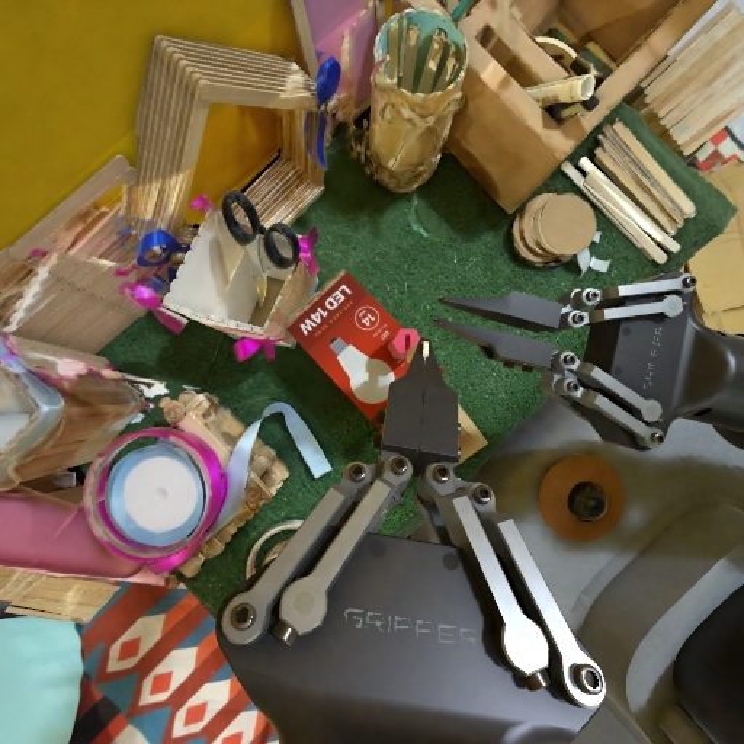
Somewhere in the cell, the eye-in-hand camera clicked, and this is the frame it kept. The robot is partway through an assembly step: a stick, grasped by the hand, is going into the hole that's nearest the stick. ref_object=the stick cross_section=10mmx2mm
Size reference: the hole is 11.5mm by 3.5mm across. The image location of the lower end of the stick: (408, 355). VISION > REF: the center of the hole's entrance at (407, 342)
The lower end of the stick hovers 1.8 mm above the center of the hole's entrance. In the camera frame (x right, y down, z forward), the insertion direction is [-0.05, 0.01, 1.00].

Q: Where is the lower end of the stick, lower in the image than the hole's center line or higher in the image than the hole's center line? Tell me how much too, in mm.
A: 9.9 mm lower

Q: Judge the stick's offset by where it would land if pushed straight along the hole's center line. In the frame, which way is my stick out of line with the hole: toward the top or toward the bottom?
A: bottom

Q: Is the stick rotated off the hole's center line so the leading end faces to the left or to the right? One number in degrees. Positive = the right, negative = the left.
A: 5.1

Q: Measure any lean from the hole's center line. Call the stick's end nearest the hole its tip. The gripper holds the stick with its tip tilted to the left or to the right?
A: The tip is tilted to the right.

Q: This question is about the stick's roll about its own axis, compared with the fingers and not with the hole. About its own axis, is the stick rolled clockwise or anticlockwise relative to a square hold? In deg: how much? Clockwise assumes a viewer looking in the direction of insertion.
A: 3.1 deg anticlockwise

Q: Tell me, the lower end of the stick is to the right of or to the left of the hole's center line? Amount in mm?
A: 0.2 mm right

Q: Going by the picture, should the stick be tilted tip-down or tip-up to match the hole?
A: tip-down

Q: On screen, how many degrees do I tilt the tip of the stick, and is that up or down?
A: 2.8°, down

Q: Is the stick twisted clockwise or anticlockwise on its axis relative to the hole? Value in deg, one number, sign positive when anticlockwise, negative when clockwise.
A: -6.8

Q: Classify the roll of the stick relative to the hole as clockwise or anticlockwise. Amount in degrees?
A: 6.8 deg clockwise

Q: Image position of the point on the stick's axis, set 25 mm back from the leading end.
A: (410, 355)

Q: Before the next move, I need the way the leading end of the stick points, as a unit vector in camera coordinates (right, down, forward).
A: [0.04, -0.04, 1.00]

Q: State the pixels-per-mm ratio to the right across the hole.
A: 1.4

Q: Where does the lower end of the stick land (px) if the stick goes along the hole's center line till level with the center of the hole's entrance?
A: (408, 355)

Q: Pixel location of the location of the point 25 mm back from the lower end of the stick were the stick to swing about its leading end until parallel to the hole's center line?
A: (413, 353)
